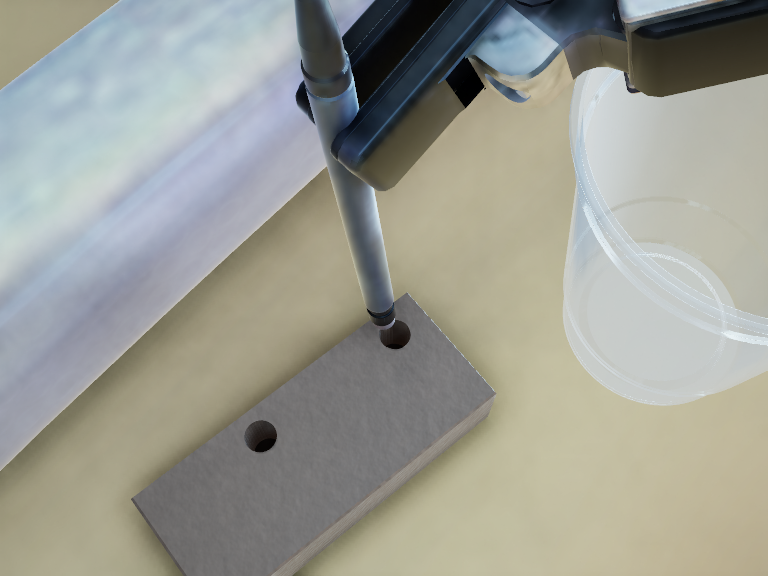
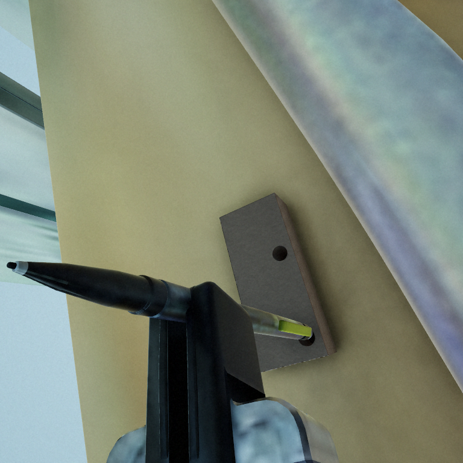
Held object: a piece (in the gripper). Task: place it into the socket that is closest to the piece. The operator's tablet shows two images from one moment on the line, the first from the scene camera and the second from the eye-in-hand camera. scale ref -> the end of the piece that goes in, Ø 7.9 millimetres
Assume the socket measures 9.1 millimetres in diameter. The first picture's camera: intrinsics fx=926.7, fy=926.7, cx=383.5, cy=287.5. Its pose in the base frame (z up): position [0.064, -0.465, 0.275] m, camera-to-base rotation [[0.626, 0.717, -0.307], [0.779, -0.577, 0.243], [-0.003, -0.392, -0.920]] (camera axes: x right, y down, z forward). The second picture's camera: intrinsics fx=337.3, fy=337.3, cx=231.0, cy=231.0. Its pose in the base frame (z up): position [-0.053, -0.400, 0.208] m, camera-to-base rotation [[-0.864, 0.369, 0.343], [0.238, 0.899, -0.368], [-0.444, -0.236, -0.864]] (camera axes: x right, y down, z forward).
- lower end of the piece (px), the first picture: (383, 319)
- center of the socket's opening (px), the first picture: (394, 334)
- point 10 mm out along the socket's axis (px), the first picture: (395, 321)
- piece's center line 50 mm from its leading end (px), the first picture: (367, 249)
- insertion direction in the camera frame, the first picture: [0.00, 0.39, 0.92]
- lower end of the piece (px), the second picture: (306, 332)
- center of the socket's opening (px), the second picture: (306, 337)
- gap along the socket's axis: 8.5 mm
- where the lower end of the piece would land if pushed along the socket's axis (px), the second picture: (310, 332)
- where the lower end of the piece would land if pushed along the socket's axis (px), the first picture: (383, 330)
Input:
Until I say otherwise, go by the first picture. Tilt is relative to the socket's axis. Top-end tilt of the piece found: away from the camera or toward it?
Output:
The top end is tilted 2° toward the camera.
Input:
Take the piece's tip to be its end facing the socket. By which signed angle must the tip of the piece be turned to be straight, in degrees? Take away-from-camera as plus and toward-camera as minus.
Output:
-2°
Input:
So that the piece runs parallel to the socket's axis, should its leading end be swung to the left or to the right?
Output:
left
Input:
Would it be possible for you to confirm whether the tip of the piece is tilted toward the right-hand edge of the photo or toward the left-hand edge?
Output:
It is tilted toward the right-hand edge.
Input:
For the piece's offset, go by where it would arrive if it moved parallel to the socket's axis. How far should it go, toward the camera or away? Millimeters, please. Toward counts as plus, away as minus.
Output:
+1.3 mm
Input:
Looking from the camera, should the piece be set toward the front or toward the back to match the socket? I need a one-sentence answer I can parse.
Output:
It should be set toward the front.
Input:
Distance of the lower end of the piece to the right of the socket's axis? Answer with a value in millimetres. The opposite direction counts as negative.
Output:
-3.2
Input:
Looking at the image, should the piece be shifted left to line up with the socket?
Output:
No
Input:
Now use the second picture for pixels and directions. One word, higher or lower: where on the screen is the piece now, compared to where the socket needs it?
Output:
higher
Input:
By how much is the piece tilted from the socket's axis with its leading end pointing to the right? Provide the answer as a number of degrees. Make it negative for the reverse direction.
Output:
+1
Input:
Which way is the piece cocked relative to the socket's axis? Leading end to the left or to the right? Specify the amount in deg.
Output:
right, 1 deg
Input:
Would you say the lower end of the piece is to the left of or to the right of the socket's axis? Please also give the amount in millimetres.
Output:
right, 2.4 mm
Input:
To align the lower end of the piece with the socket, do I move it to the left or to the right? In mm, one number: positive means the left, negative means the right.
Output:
+2.4
